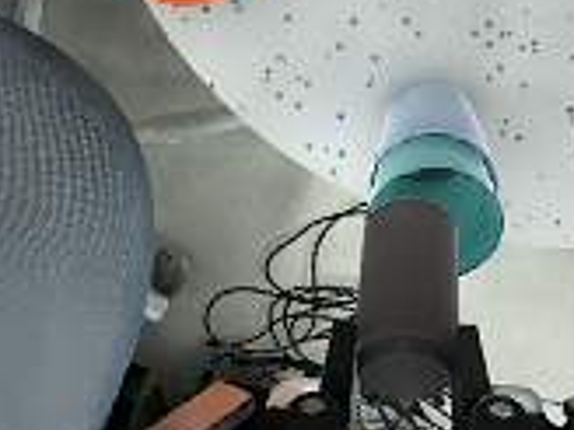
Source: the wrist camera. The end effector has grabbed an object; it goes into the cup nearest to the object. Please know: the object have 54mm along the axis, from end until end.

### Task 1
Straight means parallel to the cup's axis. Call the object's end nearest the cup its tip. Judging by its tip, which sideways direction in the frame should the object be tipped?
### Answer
Left
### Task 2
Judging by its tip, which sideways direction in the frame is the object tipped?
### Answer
Right
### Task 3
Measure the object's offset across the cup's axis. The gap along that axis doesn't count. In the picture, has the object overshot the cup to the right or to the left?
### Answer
It has overshot to the left.
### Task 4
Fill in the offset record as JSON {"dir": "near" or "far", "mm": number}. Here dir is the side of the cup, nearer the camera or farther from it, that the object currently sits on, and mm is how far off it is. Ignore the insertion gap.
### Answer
{"dir": "near", "mm": 19.6}
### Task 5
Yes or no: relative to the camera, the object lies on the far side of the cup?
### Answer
No
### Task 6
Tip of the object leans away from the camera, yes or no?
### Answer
No
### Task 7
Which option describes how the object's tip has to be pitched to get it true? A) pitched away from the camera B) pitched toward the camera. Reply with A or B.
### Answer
A
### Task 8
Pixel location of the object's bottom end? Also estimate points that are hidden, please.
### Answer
(411, 223)
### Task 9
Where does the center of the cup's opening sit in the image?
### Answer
(434, 227)
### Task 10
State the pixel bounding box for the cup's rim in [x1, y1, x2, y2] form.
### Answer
[368, 170, 499, 278]
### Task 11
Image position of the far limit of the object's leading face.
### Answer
(413, 251)
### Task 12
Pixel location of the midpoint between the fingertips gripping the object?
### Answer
(405, 347)
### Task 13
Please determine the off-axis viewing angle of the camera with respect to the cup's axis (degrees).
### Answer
33.7
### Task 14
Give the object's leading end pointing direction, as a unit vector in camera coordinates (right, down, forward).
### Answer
[0.05, -0.78, 0.63]
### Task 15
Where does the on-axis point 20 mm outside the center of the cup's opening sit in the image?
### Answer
(436, 261)
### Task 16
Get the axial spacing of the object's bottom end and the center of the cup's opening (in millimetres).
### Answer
27.1
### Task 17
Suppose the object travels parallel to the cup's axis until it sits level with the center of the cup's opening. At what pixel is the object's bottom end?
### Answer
(410, 178)
